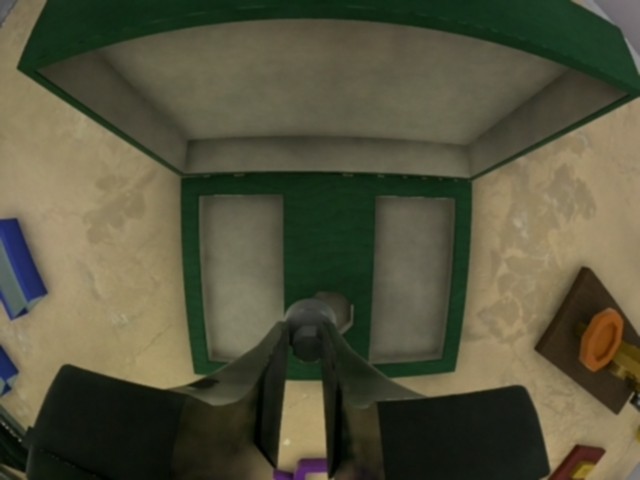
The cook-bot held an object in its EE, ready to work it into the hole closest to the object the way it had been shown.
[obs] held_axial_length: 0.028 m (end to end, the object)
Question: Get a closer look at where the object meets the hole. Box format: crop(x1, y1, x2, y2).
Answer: crop(260, 230, 390, 360)
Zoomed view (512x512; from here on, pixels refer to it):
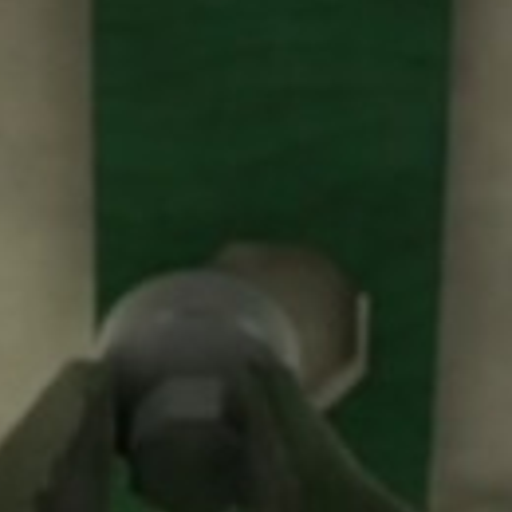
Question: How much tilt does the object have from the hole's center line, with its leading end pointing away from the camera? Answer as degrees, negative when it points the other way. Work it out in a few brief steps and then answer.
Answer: If it were straight, the object would be seen about 21° from end-on
It's seen about 28° from end-on
Its back end leans 28 - 21 = 7° further from the camera, so its leading end points nearer to the camera
Answer: -7
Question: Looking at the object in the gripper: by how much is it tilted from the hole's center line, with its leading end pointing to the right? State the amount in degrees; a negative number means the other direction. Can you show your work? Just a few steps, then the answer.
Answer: Leading end at x=197, y=358
20 mm back along its center line: x=194, y=439
If it were straight, that would be at x=196, y=419
The difference has a component of 3.7 px to the left
At about 8.75 px/mm, that's 3.7 / 8.75 = 0.4 mm
Its back end leans asin(0.4 / 20) = 1° that way, so its leading end points to the right
Answer: 1
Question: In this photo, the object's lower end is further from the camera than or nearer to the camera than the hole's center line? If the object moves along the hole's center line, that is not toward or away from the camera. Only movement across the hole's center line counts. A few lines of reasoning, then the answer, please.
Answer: Leading end at x=197, y=358, hole at x=268, y=339
Gap along the axis ≈ 21.2 mm
Pushed straight in, it lands at x=198, y=307
Its miss has a component of 37.3 px nearer to the camera
Scale that way ≈ 6.42 px/mm
Offset = 37.3 / 6.42 = 5.8 mm
Answer: nearer
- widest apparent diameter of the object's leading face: 201 px
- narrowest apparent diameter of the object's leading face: 175 px
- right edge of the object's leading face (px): x=298, y=352
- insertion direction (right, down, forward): [-0.02, -0.11, 0.99]
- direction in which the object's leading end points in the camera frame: [-0.01, -0.23, 0.97]
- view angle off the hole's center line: 20°
